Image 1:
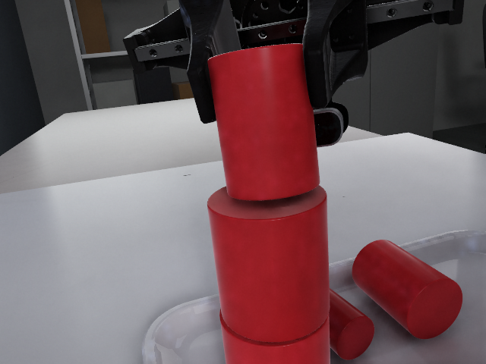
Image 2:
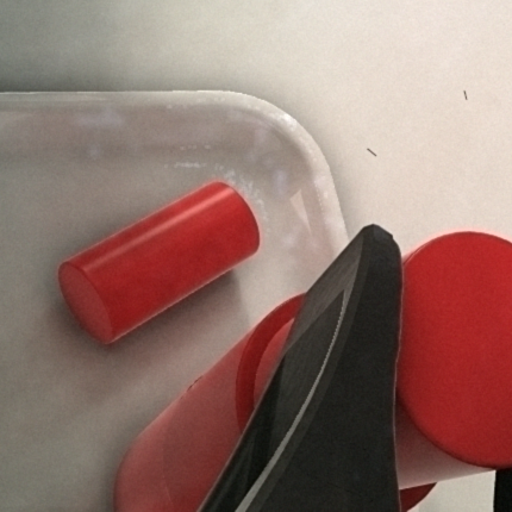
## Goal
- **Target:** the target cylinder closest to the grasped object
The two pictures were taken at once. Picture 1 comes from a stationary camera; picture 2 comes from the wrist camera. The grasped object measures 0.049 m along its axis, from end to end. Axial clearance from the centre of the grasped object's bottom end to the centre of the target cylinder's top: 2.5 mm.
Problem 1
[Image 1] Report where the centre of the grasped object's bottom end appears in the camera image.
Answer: (273, 187)

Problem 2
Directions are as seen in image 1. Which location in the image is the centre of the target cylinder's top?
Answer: (266, 195)

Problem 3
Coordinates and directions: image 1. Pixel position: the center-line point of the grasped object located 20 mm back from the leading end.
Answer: (266, 134)

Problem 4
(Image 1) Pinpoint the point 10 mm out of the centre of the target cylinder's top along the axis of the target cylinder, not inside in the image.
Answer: (264, 170)

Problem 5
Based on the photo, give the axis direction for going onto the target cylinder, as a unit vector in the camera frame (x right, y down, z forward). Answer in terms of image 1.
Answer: [0.09, 0.95, 0.31]

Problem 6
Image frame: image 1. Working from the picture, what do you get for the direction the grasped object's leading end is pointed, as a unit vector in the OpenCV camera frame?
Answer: [0.14, 0.97, 0.22]

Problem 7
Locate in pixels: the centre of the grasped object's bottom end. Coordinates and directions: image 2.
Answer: (343, 399)

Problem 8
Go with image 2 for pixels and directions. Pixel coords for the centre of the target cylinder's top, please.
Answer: (352, 400)

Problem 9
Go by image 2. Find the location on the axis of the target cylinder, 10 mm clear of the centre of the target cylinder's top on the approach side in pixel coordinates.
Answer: (375, 385)

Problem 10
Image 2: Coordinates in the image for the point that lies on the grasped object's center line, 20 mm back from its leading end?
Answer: (394, 380)

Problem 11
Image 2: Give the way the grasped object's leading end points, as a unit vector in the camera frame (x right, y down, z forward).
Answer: [-0.50, 0.34, 0.79]

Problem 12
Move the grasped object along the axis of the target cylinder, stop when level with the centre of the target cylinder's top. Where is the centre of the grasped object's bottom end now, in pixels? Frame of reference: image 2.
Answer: (337, 403)

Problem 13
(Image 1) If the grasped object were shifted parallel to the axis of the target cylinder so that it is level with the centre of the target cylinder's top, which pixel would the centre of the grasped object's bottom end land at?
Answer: (273, 193)

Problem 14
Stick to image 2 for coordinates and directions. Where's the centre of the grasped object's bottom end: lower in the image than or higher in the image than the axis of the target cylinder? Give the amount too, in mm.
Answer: Lower, 1.0 mm

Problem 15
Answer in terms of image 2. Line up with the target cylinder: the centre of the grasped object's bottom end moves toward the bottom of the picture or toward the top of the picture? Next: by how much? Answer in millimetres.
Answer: Up, 1.0 mm

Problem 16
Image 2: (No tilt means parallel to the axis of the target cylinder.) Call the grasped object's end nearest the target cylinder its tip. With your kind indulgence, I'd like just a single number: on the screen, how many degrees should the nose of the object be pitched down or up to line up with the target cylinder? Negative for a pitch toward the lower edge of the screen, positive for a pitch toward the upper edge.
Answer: -5°

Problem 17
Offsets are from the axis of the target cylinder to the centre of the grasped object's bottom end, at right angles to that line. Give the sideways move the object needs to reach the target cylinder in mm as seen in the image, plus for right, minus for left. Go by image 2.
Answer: +3.0 mm

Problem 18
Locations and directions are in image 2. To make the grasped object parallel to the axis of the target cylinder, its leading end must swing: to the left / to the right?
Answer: Right

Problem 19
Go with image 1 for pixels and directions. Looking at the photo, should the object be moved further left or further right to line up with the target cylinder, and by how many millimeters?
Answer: Further left, 2.9 mm

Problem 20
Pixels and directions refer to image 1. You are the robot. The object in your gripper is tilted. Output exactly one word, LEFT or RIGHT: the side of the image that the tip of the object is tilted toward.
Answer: RIGHT

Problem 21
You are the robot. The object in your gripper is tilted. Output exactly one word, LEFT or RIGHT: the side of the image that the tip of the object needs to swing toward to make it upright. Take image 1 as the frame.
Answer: LEFT
